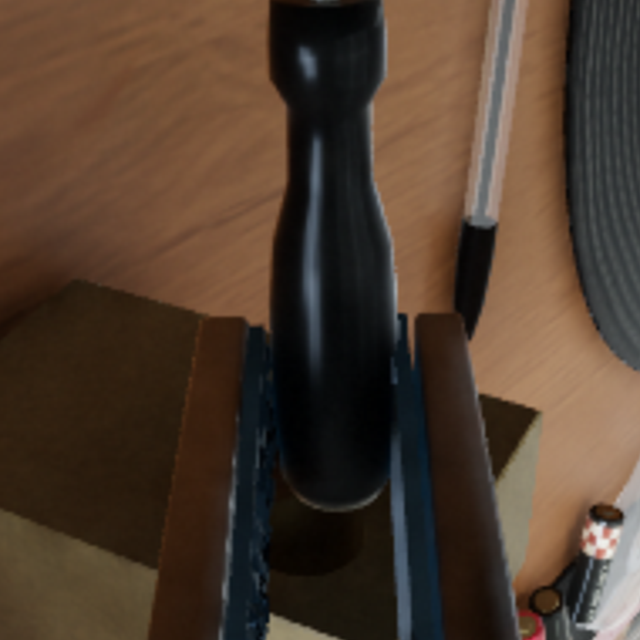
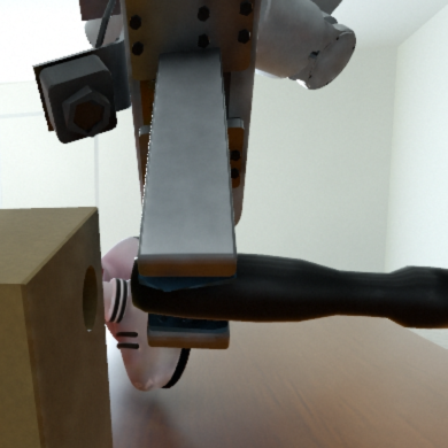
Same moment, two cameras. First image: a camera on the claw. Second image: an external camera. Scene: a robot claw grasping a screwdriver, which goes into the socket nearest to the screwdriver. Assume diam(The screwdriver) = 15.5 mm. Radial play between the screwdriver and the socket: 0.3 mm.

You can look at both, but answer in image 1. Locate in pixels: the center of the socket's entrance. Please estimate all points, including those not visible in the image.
(307, 534)
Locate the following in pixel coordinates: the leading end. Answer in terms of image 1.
(337, 489)
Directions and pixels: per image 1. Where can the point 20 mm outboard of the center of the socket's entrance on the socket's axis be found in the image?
(303, 420)
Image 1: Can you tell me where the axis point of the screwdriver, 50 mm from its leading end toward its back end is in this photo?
(329, 133)
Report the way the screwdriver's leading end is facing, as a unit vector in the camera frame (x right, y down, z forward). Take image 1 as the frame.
[0.03, 0.81, 0.59]
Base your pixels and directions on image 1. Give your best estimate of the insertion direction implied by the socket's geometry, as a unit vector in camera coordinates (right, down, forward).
[0.02, 0.78, 0.63]
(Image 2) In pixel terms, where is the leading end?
(130, 280)
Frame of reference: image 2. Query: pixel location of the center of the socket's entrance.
(90, 298)
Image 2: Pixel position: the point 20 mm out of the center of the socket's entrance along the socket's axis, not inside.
(172, 300)
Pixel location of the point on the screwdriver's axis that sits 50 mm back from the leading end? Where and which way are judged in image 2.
(367, 294)
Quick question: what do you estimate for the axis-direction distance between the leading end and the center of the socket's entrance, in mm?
10.2 mm
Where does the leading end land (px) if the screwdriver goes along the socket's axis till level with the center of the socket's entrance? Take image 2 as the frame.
(89, 280)
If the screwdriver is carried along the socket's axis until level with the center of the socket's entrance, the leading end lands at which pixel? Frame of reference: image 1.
(338, 545)
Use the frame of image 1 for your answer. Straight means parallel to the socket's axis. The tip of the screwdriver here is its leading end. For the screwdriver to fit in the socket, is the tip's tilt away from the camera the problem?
No
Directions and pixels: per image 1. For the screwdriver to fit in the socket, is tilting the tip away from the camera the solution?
Yes
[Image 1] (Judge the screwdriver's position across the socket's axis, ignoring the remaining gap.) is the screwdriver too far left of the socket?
no
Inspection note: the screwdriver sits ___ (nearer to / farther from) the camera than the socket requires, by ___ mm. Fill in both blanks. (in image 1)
Nearer to, 2.2 mm
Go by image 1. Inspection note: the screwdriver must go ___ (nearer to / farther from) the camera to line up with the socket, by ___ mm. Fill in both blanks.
Farther from, 2.2 mm
